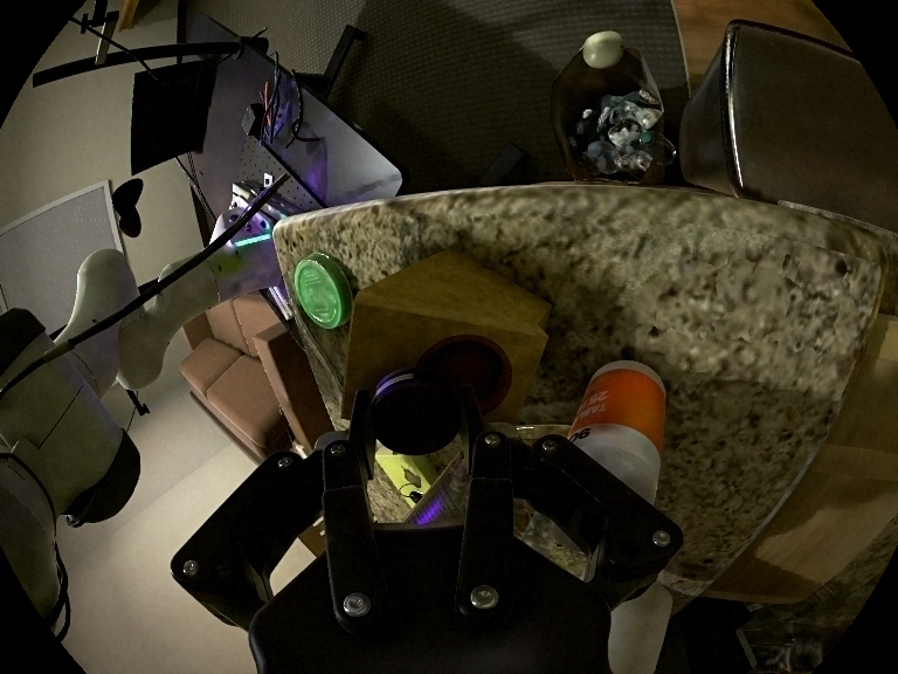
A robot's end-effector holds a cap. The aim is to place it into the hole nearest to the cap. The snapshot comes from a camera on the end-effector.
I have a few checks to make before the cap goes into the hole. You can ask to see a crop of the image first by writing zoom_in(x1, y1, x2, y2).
zoom_in(260, 270, 530, 540)
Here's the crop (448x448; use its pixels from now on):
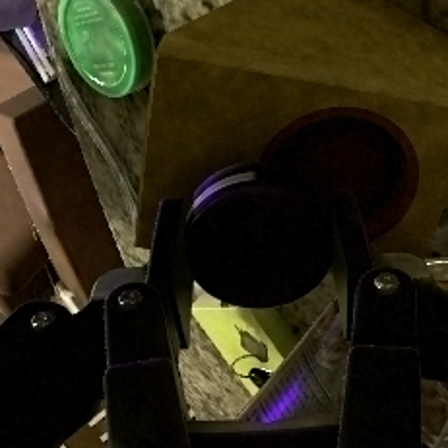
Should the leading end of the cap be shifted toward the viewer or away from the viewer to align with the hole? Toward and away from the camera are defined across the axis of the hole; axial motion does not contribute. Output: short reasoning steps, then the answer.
Leading end at (258,223), hole at (338,184)
Gap along the axis ≈ 6.3 mm
Pushed straight in, it lands at (257,211)
Its miss has a component of 13.2 px away from the viewer
Scale that way ≈ 2.95 px/mm
Offset = 13.2 / 2.95 = 4.5 mm
=> toward
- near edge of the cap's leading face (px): (245,161)
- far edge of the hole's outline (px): (345,242)
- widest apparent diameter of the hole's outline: 146 px
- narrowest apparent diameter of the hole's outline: 124 px
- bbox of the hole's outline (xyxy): [264, 117, 409, 243]
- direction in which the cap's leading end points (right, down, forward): [-0.11, -0.39, 0.91]
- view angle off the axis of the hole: 32 deg
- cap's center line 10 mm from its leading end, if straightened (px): (259,244)
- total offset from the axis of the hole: 24.5 mm
